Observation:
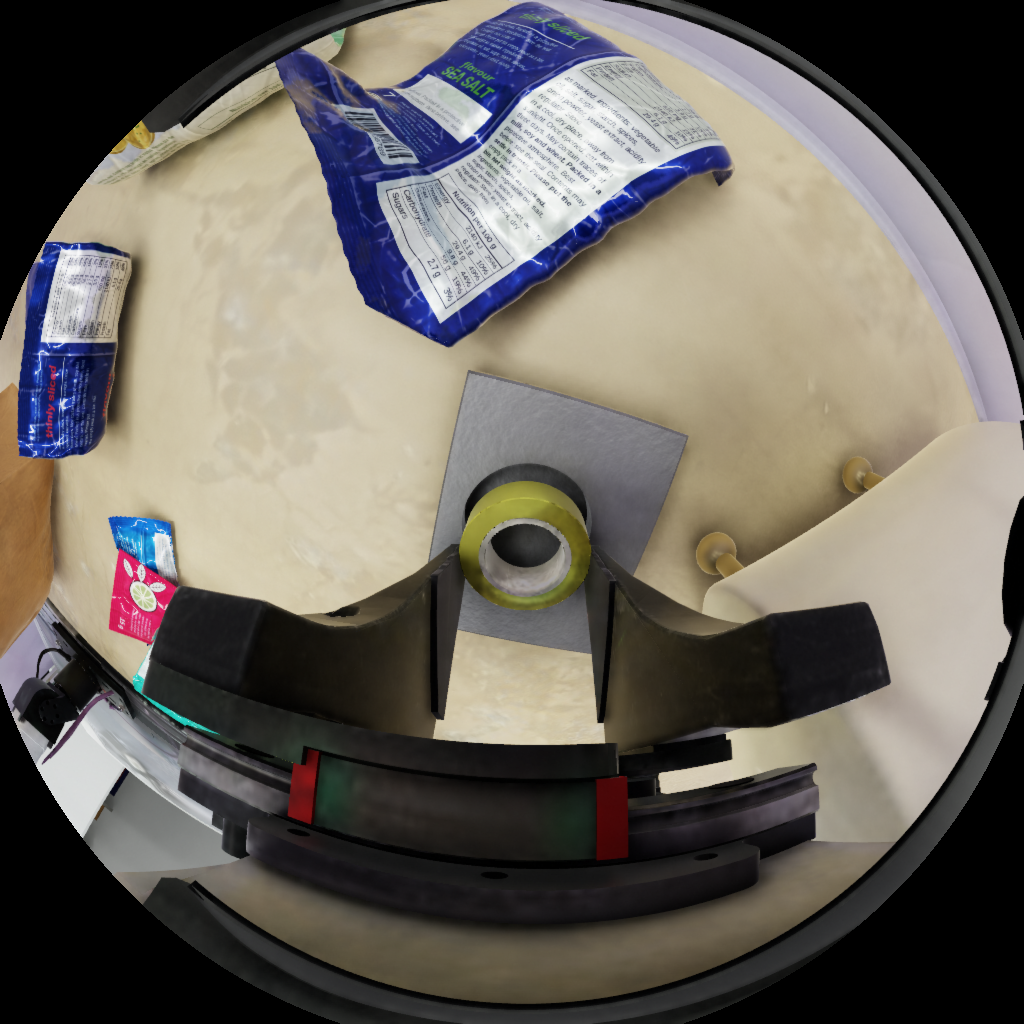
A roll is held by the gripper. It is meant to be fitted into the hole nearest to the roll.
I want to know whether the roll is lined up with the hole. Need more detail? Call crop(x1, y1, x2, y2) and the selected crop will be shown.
crop(420, 420, 640, 640)
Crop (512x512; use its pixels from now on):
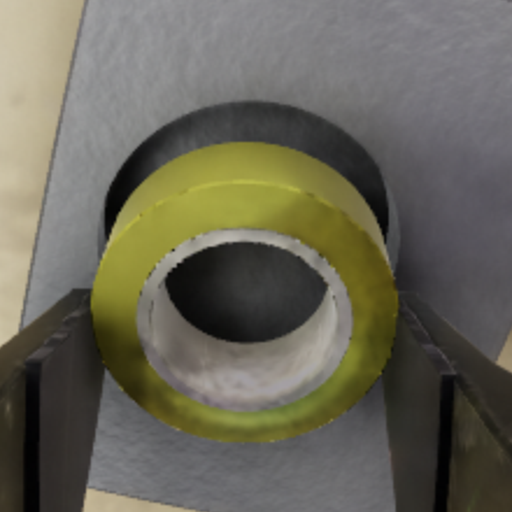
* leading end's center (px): (246, 273)
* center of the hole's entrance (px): (249, 249)
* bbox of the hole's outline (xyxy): [97, 101, 399, 378]
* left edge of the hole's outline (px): (98, 261)
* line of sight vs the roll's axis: 29 deg
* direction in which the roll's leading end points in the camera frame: [0.05, -0.42, 0.91]
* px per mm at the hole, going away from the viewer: 5.2
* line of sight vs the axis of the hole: 24 deg
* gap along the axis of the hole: 2.7 mm
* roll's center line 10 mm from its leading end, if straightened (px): (248, 300)
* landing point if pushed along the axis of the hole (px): (245, 266)
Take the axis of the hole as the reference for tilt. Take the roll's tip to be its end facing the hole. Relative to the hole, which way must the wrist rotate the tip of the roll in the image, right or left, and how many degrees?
Left, 3 degrees
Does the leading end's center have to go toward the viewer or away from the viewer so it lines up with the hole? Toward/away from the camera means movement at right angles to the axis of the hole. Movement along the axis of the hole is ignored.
toward
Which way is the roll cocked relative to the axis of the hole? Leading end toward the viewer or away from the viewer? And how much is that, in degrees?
toward, 3 deg
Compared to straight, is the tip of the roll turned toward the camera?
Yes
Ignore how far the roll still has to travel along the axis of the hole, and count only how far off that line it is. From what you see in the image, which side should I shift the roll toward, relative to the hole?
The right
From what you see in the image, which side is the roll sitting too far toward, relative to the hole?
The left
